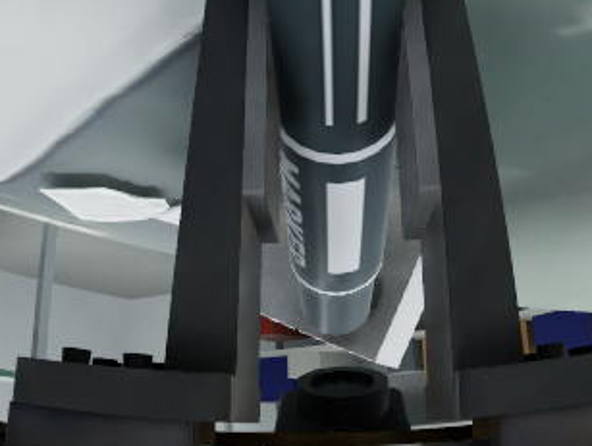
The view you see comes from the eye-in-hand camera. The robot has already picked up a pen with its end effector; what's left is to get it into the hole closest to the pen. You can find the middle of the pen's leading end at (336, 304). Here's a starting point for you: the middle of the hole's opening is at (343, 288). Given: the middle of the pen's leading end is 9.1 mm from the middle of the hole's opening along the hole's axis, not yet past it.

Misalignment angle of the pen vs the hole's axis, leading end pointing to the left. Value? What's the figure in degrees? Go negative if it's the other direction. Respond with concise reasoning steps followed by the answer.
Leading end at (336, 304)
50 mm back along its center line: (336, 222)
If it were straight, that would be at (278, 273)
The difference has a component of 56.1 px to the right
At about 4.18 px/mm, that's 56.1 / 4.18 = 13.4 mm
Its rear end leans asin(13.4 / 50) = 16° that way, so its leading end points to the left
Answer: 16

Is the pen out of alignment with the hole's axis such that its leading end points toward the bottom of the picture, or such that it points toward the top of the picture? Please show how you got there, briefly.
Leading end at (336, 304)
50 mm back along its center line: (336, 222)
If it were straight, that would be at (278, 273)
The difference has a component of 48.8 px toward the top of the picture
At about 4.13 px/mm, that's 48.8 / 4.13 = 11.8 mm
Its rear end leans asin(11.8 / 50) = 14° that way, so its leading end points toward the bottom of the picture
Answer: down

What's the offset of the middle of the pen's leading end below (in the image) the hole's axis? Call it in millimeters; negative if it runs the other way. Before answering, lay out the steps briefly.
Leading end at (336, 304), hole at (343, 288)
Gap along the axis ≈ 9.1 mm
Pushed straight in, it lands at (344, 308)
Its miss has a component of 19.3 px toward the bottom of the picture
Scale that way ≈ 3.15 px/mm
Offset = 19.3 / 3.15 = 6.1 mm
Answer: 6.1

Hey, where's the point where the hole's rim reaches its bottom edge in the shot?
(345, 327)

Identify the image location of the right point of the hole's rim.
(382, 284)

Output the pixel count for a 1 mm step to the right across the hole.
3.2
